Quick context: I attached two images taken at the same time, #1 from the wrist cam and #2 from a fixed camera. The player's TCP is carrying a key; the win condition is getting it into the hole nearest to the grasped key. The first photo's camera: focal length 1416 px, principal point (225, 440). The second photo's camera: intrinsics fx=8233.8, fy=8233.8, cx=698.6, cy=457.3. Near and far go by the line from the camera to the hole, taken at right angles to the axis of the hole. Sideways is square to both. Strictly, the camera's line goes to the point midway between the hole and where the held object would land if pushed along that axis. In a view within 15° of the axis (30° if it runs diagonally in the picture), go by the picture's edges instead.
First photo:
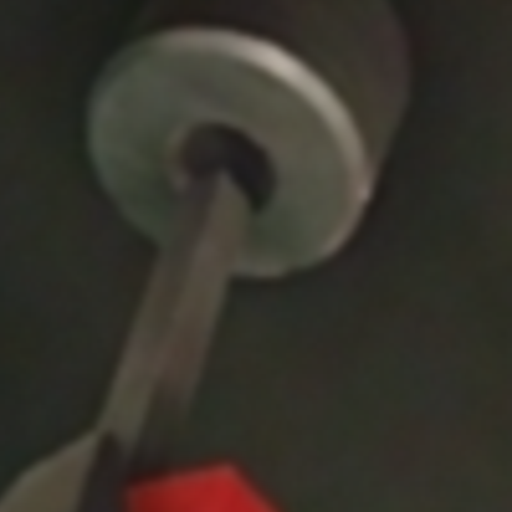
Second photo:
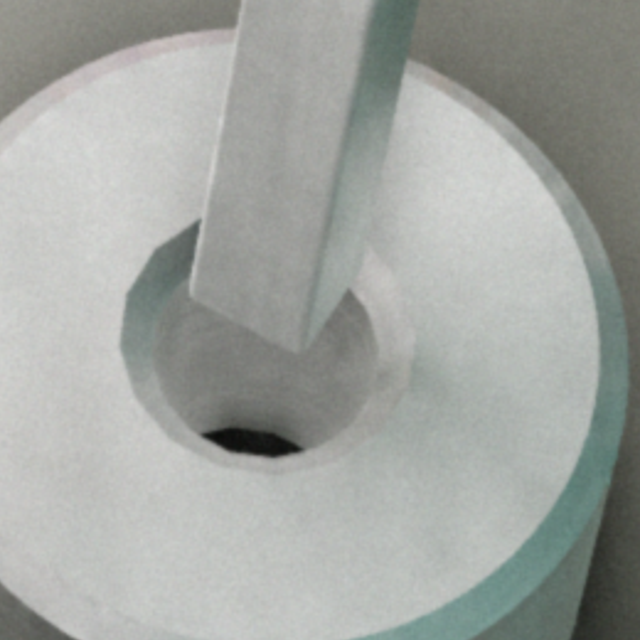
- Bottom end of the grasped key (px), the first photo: (218, 193)
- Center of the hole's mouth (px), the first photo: (219, 168)
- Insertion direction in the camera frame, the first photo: [0.31, -0.71, 0.63]
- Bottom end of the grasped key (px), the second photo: (274, 283)
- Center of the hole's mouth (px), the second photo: (267, 339)
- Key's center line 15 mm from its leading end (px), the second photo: (302, 145)
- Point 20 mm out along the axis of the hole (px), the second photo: (289, 194)
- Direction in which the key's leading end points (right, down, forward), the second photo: [-0.15, 0.52, 0.84]
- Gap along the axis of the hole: 5 mm
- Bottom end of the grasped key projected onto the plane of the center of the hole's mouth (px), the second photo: (269, 316)
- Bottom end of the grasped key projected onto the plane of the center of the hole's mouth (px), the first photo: (227, 175)

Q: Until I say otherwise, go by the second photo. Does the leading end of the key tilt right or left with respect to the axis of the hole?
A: Left

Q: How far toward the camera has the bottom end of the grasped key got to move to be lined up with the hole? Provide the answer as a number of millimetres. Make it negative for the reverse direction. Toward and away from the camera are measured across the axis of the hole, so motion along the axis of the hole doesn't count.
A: +2

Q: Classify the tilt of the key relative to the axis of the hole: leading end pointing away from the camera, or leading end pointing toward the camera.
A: Toward

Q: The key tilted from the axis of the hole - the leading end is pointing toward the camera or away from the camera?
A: Toward

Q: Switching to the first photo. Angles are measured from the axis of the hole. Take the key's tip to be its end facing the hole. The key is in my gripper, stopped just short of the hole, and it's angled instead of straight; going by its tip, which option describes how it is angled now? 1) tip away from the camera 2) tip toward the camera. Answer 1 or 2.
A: 2

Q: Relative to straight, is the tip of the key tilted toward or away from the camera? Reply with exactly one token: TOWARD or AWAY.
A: TOWARD

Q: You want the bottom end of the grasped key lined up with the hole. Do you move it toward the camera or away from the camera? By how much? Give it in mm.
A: 0 mm

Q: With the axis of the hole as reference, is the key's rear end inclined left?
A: No

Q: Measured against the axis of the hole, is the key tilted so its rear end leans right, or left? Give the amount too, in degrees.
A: 6.9° right
